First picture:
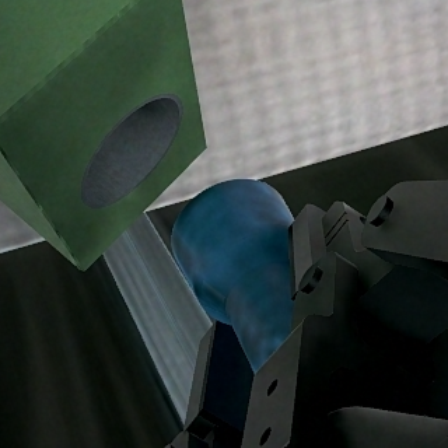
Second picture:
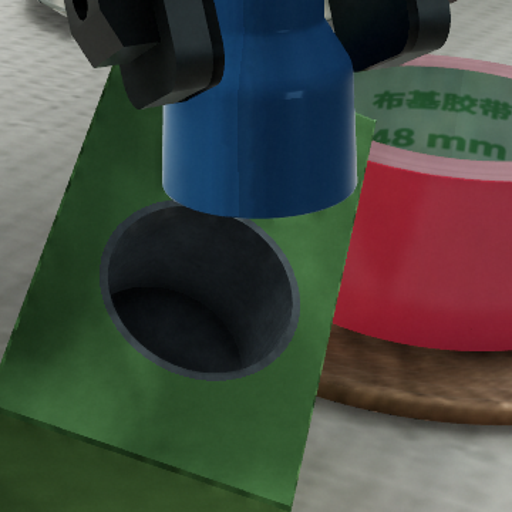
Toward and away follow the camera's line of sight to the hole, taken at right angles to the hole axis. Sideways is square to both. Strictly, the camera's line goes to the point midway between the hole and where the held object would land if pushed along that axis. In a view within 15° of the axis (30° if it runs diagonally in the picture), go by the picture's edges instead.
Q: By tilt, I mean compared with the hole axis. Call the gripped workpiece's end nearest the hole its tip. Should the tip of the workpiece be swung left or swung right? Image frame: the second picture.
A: It should be swung left.
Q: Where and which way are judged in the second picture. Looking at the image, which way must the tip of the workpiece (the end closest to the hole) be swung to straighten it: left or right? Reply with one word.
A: left
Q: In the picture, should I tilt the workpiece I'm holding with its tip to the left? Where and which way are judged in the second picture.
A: Yes
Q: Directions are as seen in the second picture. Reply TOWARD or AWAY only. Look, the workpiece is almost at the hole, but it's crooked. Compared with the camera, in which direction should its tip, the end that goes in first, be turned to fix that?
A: AWAY
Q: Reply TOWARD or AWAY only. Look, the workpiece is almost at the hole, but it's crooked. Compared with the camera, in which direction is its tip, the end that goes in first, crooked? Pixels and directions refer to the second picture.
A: TOWARD
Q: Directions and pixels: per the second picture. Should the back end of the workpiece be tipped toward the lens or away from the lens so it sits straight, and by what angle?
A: Toward the lens, 27°
